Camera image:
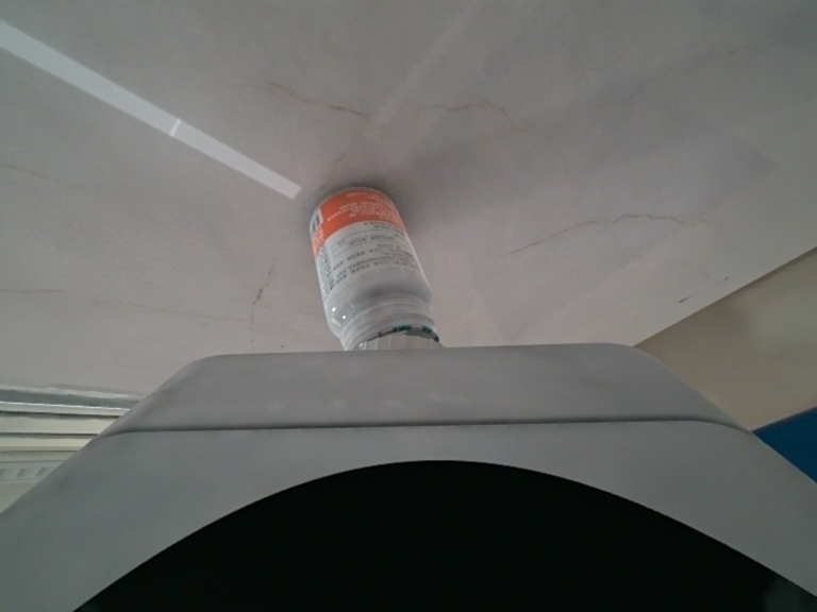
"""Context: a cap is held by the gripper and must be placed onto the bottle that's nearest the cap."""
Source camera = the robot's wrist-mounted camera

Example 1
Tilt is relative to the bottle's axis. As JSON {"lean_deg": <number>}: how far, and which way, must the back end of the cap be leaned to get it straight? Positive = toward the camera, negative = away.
{"lean_deg": -11}

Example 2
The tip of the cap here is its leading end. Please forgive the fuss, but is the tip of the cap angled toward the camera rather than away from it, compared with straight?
No

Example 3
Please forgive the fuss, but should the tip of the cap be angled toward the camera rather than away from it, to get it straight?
Yes

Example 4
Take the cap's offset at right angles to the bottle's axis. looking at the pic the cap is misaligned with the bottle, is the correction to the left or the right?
to the left

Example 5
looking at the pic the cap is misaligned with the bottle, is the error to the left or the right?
to the right

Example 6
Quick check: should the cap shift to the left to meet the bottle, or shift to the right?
It should shift to the left.

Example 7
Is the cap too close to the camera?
Yes.

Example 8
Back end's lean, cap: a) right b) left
b
